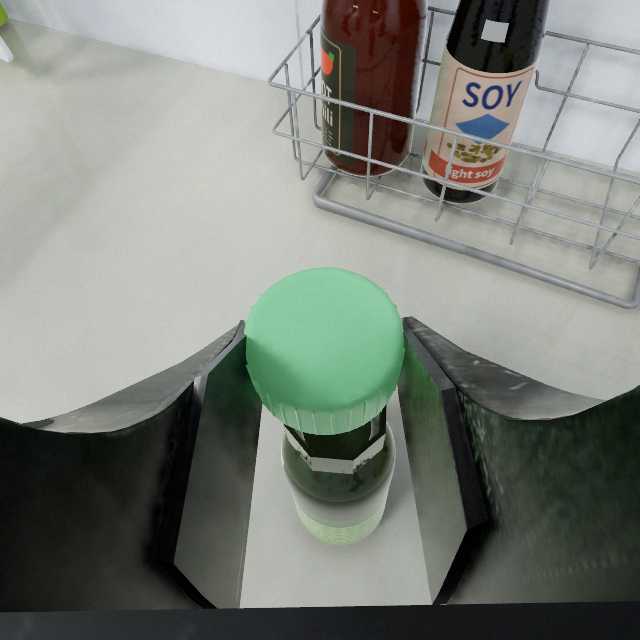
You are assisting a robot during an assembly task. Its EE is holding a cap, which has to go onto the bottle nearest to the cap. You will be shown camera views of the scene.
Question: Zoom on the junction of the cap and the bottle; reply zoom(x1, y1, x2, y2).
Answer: zoom(180, 260, 430, 510)
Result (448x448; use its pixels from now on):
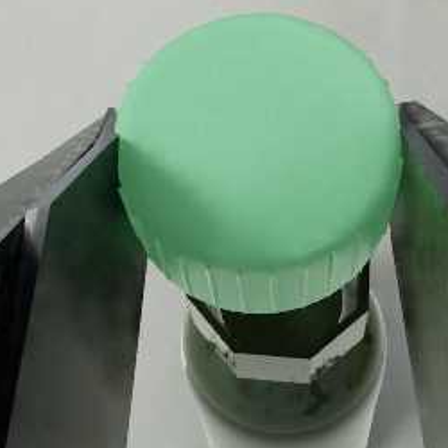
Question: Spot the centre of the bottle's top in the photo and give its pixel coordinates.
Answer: (279, 266)
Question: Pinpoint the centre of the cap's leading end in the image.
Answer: (260, 187)
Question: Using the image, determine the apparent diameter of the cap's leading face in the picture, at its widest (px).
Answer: 264 px
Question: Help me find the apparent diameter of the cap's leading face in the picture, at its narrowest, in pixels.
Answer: 241 px
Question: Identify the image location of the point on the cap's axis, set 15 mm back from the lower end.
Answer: (257, 138)
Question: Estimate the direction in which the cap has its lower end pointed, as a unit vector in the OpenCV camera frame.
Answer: [0.04, 0.48, 0.87]
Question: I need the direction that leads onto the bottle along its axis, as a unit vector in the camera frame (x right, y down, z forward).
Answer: [0.04, 0.51, 0.86]
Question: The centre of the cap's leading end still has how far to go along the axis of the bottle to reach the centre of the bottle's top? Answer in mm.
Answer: 25.5 mm
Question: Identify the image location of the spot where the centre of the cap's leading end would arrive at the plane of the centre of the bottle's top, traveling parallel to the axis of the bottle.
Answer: (265, 255)
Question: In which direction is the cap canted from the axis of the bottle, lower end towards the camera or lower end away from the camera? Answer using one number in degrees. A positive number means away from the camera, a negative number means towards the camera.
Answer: 2
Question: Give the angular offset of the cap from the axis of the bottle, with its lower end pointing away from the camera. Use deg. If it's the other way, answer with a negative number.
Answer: 2
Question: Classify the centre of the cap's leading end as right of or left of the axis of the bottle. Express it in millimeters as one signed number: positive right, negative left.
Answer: -2.1
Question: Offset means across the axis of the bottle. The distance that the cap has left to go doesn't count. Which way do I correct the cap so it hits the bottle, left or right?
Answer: right
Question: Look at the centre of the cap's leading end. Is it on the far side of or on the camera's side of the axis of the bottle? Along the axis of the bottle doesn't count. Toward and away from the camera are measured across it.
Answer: Far side
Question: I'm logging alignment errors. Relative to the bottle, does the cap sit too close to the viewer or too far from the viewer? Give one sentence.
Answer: It sits too far from the viewer.
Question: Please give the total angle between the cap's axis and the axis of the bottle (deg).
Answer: 2°
